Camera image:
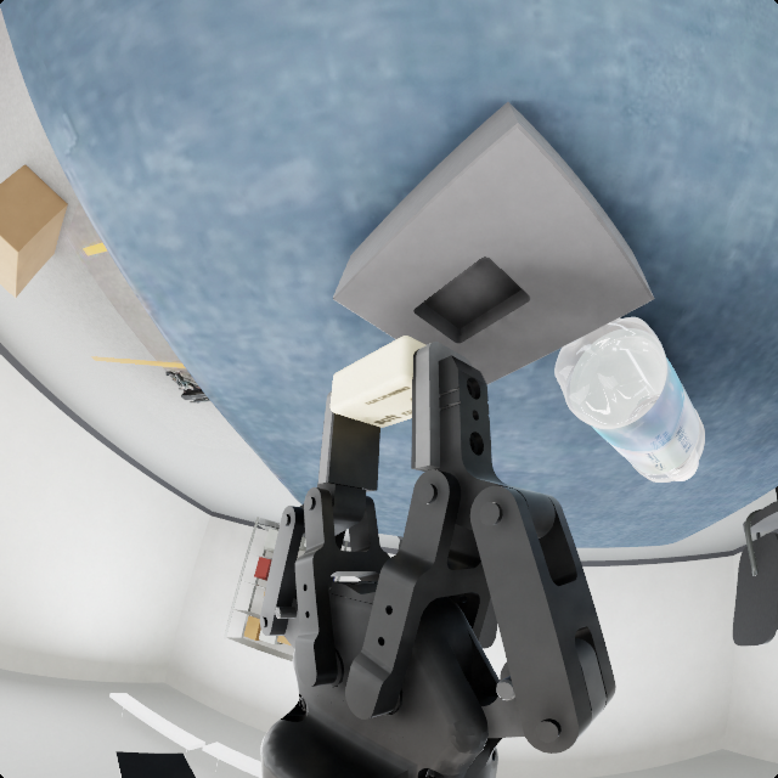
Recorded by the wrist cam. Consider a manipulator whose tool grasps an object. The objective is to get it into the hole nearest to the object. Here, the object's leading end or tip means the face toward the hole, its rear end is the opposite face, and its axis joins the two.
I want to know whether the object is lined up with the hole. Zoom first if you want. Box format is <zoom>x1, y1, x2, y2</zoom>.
<zoom>250, 160, 590, 500</zoom>
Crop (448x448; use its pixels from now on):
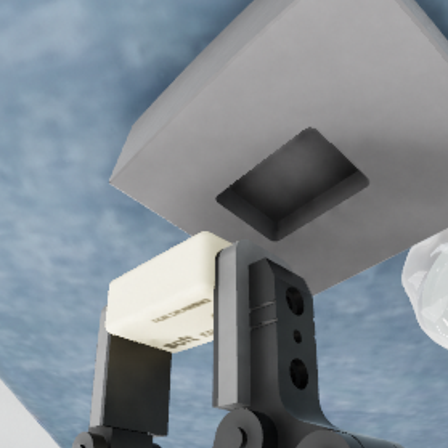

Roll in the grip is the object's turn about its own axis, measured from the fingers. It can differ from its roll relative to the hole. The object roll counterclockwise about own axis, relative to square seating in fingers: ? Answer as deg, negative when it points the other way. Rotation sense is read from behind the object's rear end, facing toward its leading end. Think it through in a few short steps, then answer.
Across its leading end, its midline runs from (151, 255) to (222, 287)
Square in the fingers, that would run from (151, 255) to (222, 287)
So it's rolled about 0°
Final answer: 0

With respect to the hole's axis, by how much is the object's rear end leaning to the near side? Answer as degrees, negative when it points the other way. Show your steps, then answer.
Leading end at (188, 272)
10 mm back along its center line: (187, 306)
If it were straight, that would be at (182, 302)
The difference has a component of 3.9 px to the far side
At about 2.16 px/mm, that's 3.9 / 2.16 = 1.8 mm
Its rear end leans asin(1.8 / 10) = 10° that way, so its leading end points to the near side
Final answer: -10

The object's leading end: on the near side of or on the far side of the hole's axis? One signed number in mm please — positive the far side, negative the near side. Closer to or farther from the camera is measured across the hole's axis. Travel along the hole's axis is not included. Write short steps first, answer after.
Leading end at (188, 272), hole at (290, 190)
Gap along the axis ≈ 32.4 mm
Pushed straight in, it lands at (206, 191)
Its miss has a component of 12.1 px to the far side
Scale that way ≈ 2.4 px/mm
Offset = 12.1 / 2.4 = 5.0 mm
Final answer: 5.0

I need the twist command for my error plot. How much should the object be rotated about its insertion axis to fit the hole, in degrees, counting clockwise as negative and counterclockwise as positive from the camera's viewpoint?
5°

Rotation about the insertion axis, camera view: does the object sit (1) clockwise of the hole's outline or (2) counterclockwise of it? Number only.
1

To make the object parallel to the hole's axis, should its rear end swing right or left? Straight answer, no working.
Left

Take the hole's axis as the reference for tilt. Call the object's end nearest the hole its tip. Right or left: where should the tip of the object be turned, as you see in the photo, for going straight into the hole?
right
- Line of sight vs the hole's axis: 42°
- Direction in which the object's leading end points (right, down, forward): [0.04, -0.91, 0.40]
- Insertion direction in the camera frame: [0.17, -0.81, 0.55]
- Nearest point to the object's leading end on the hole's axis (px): (286, 274)
